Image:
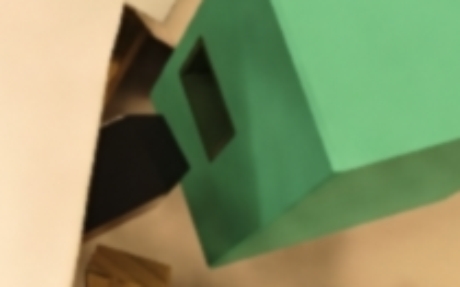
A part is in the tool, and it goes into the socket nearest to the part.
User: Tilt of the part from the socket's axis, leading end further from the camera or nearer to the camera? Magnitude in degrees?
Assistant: Nearer, 2 degrees

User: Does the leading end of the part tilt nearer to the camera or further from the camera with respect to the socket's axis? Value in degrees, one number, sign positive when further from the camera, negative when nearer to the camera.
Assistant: -2

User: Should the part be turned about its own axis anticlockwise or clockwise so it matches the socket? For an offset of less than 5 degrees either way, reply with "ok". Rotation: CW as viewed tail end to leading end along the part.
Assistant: ok

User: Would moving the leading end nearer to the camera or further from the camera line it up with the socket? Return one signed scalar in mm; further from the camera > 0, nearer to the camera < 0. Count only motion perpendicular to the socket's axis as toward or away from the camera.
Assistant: 4

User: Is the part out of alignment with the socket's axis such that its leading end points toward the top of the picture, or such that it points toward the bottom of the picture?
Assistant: Up

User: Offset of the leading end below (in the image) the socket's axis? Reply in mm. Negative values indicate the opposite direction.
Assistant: 4

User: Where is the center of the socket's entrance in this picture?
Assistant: (205, 101)

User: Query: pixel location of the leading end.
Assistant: (172, 147)

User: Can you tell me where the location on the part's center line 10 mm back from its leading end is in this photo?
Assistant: (95, 184)

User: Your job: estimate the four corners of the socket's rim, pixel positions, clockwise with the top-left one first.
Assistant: (201, 44), (231, 128), (209, 155), (181, 76)

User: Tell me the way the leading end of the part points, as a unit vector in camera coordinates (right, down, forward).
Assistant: [0.89, -0.44, 0.14]

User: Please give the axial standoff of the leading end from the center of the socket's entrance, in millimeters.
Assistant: 7 mm

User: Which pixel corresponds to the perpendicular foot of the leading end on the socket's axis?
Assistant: (154, 115)

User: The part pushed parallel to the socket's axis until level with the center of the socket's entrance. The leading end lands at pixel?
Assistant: (225, 132)
